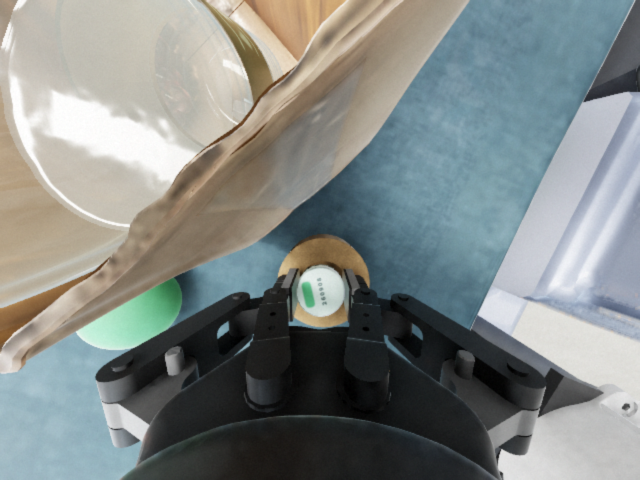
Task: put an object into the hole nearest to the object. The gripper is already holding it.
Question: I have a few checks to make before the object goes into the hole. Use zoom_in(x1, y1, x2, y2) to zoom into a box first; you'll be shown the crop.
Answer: zoom_in(280, 240, 380, 340)
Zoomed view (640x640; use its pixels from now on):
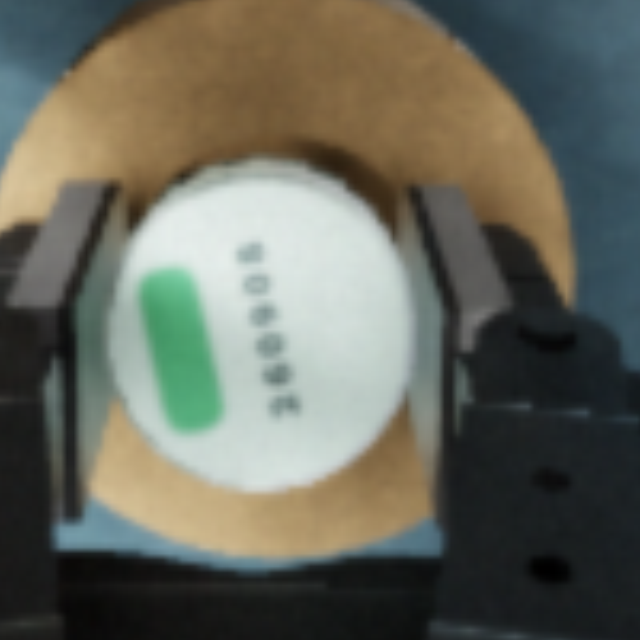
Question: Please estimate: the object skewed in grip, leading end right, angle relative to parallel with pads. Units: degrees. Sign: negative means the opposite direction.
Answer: 0
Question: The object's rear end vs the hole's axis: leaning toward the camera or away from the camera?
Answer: Toward
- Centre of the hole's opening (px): (279, 282)
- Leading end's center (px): (261, 300)
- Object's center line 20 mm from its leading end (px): (258, 332)
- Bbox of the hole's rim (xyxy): [129, 136, 428, 424]
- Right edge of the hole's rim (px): (428, 274)
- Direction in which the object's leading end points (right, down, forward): [0.02, 0.07, 1.00]
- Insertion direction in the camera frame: [-0.01, -0.12, 0.99]
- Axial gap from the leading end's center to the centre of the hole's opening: 7.0 mm
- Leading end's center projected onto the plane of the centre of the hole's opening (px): (261, 280)
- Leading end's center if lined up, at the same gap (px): (280, 302)
